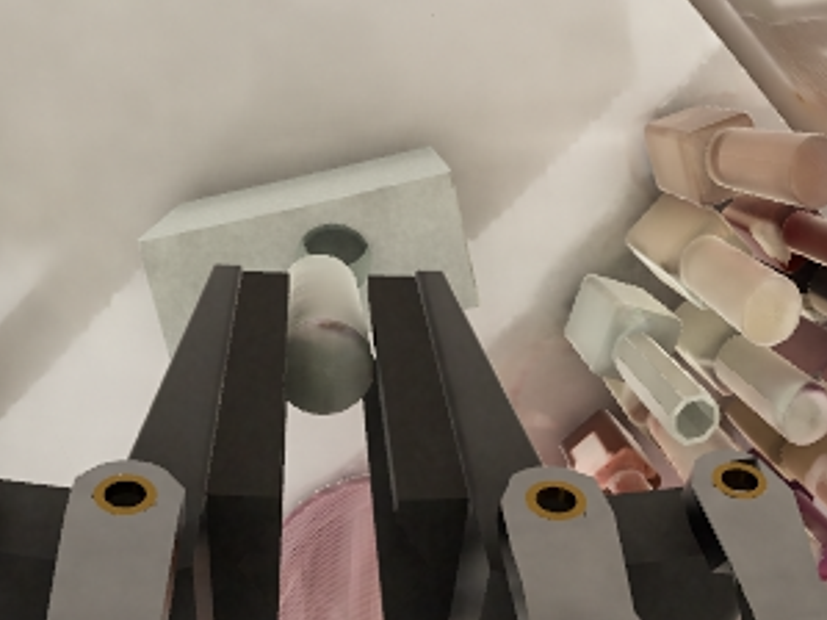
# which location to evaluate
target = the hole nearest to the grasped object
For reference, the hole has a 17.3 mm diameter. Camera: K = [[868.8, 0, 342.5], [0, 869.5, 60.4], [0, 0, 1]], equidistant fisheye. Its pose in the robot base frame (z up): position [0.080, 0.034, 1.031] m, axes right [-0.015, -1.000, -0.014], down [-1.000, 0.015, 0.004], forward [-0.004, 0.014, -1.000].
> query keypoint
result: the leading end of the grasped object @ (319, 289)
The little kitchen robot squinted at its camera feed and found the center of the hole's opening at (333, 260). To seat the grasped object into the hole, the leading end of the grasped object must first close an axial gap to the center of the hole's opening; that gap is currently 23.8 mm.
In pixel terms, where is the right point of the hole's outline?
(372, 260)
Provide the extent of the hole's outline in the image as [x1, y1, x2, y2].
[294, 223, 371, 297]
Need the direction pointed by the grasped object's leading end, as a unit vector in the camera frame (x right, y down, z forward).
[-0.06, 0.02, 1.00]
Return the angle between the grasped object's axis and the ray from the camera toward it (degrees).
14
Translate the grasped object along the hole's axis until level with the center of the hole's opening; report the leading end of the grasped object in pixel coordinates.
(323, 261)
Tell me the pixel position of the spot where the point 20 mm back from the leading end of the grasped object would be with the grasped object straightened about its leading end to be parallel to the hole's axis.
(314, 319)
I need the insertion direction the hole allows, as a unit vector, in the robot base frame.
[0.00, 0.00, -1.00]
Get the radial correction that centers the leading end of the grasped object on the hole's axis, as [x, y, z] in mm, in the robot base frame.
[0.2, -2.1, 0.0]
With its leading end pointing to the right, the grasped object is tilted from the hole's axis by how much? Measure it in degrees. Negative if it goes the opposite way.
-4
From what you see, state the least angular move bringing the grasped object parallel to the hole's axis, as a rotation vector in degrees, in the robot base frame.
[-4, -1, 0]
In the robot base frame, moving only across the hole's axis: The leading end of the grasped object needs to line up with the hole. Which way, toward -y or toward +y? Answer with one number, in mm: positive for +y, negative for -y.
-2
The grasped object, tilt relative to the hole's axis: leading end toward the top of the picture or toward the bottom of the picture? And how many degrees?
1 degree down
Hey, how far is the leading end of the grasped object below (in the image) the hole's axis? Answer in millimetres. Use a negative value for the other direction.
0
